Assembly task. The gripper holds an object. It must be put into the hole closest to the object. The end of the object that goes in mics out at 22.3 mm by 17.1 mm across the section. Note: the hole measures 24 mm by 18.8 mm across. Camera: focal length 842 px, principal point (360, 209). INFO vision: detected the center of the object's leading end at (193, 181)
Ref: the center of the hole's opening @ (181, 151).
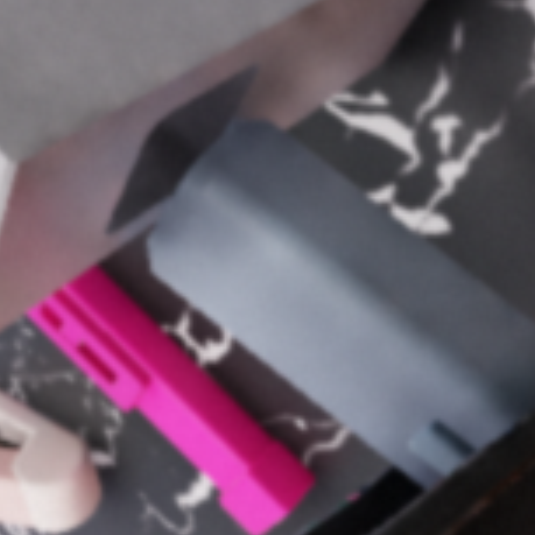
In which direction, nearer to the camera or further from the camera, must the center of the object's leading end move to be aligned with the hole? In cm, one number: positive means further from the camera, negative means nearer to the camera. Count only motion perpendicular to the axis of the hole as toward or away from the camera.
-1.0
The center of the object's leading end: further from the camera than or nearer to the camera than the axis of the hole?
further
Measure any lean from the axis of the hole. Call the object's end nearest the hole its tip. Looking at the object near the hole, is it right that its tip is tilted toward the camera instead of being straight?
Yes
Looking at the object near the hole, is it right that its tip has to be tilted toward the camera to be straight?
No
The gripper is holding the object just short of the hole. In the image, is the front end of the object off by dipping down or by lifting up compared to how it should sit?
down
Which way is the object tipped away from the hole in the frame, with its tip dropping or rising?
dropping
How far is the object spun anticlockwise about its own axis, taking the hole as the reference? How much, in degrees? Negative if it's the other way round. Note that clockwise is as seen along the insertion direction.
-4.1
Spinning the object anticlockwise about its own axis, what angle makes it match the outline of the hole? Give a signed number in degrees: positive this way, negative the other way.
4.1
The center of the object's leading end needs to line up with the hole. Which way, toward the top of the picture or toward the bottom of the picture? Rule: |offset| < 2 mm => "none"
none
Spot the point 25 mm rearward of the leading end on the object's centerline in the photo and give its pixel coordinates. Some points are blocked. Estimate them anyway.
(343, 298)
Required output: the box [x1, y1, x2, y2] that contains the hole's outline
[99, 56, 266, 243]
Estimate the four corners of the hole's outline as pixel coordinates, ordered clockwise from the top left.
(153, 122), (266, 56), (201, 173), (99, 243)
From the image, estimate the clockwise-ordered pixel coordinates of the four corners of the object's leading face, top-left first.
(187, 164), (251, 105), (197, 195), (135, 256)
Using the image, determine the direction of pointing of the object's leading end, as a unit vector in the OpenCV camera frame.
[-0.79, -0.62, -0.04]
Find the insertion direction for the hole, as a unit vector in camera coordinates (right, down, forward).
[-0.72, -0.69, 0.07]
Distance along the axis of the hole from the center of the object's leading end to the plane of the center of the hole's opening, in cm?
0.1 cm
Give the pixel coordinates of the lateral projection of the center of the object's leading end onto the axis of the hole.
(187, 158)
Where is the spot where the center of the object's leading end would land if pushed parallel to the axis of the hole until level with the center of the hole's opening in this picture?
(187, 175)
